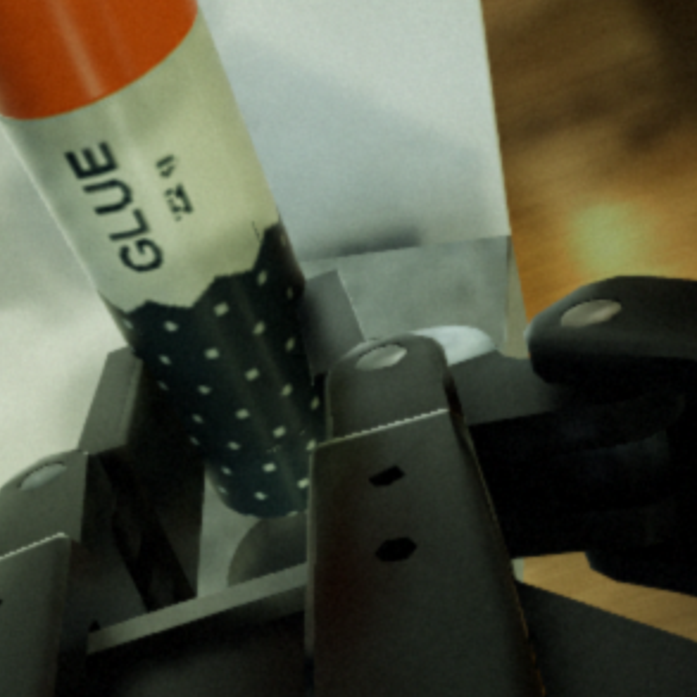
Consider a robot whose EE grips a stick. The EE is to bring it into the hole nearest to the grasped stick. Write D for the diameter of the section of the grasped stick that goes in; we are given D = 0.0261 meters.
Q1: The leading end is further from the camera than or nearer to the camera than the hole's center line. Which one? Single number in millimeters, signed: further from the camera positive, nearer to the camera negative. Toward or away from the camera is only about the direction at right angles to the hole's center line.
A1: 5

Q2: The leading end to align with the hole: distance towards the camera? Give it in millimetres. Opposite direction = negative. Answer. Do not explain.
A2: 5

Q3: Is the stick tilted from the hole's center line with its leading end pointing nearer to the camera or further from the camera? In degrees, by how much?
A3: 1° nearer

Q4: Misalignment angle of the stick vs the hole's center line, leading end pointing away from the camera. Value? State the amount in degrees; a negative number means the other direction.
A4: -1
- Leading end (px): (284, 453)
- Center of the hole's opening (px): (312, 568)
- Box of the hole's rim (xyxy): [227, 494, 403, 650]
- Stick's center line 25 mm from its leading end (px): (230, 345)
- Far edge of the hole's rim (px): (282, 504)
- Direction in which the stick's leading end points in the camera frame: [0.36, 0.65, 0.66]
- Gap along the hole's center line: 24 mm
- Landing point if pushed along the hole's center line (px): (325, 538)
